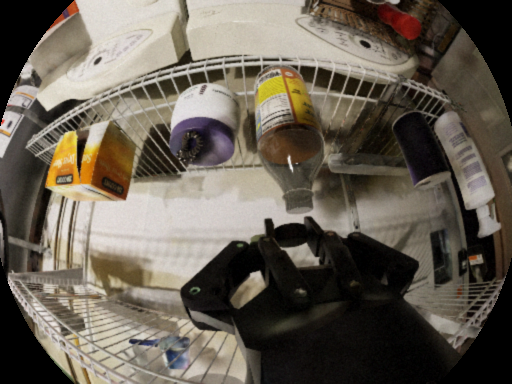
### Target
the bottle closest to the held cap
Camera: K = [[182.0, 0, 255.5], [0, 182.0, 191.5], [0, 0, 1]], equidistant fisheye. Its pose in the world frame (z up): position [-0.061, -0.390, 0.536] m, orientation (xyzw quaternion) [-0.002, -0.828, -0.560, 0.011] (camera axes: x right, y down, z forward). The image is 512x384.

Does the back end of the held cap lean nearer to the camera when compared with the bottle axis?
yes

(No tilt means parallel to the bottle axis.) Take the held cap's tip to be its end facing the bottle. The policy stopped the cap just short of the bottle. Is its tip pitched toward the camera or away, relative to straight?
Its tip is pitched away from the camera.

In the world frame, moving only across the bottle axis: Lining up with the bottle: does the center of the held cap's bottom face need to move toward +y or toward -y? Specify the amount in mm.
Hard to tell from this view: somewhere between 11 mm -y and 1 mm -y. I'd look again from closer, or from another side.

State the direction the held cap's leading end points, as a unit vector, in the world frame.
[0.01, 0.21, -0.98]

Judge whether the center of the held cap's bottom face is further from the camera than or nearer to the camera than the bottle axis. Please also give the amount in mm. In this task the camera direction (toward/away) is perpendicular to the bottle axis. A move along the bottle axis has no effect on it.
Unclear from this view: somewhere between 5 mm nearer and 10 mm further. A closer look or another angle would help.

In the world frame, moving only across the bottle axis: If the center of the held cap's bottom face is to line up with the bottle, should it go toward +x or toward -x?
-x

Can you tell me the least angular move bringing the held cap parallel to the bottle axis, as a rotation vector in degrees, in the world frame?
[-12, 1, 0]

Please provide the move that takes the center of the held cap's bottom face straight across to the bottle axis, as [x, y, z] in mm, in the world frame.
[-8.3, -8.6, 0.0]
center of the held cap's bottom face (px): (289, 229)
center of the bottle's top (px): (299, 211)
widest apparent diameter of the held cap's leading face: 34 px
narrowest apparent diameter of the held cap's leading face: 12 px
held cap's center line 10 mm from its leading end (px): (291, 240)
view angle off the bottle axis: 75 deg
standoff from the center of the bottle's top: 14 mm
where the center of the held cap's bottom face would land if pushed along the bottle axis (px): (288, 214)
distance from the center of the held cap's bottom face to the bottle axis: 12 mm
